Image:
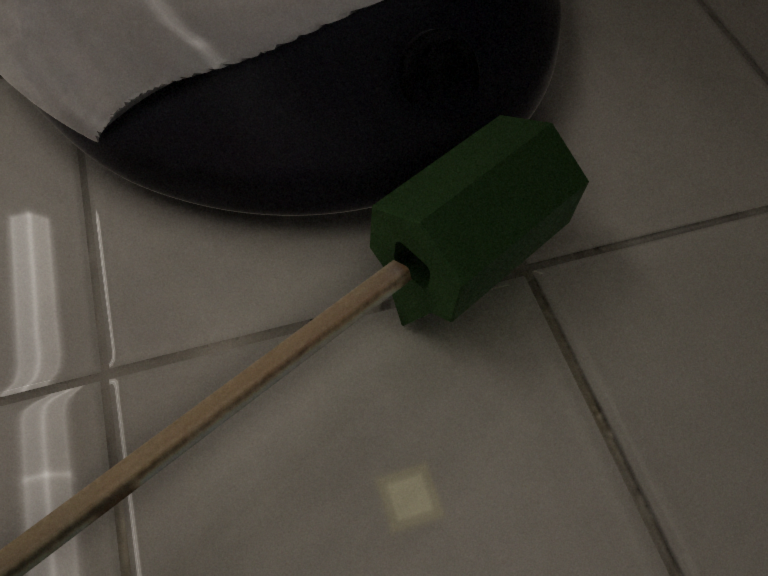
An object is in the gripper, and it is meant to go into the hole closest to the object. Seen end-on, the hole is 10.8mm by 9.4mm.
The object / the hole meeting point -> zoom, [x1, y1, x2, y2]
[290, 190, 490, 390]
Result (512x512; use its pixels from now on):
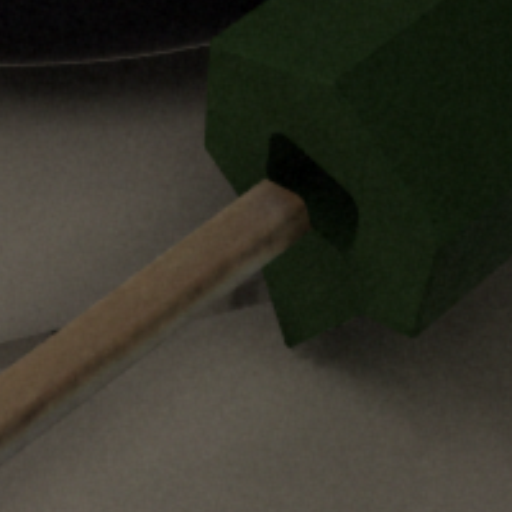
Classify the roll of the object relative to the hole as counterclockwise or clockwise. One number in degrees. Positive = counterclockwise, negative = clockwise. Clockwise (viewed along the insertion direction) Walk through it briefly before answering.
Across its leading end, its midline runs from [281, 186] to [291, 223]
Matched to the hole, that would run from [288, 192] to [284, 218]
So it's rolled about 26° counterclockwise
So: 26
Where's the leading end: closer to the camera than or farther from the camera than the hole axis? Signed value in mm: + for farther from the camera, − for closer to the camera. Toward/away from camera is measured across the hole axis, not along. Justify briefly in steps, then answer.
Leading end at [286, 205], hole at [311, 193]
Gap along the axis ≈ 3.9 mm
Pushed straight in, it lands at [320, 179]
Its miss has a component of 15.5 px closer to the camera
Scale that way ≈ 5.1 px/mm
Offset = 15.5 / 5.1 = 3.0 mm
So: -3.0
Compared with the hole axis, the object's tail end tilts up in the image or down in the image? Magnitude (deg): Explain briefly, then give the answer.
Leading end at [286, 205]
20 mm back along its center line: [103, 342]
If it were straight, that would be at [104, 347]
The difference has a component of 3.9 px up in the image
At about 12.71 px/mm, that's 3.9 / 12.71 = 0.3 mm
Its tail end leans asin(0.3 / 20) = 1° that way, so its leading end points down in the image
So: up, 1 deg
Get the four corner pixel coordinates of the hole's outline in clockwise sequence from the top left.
[271, 122], [362, 204], [350, 261], [264, 183]
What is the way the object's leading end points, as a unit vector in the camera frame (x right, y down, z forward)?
[0.73, -0.55, 0.41]
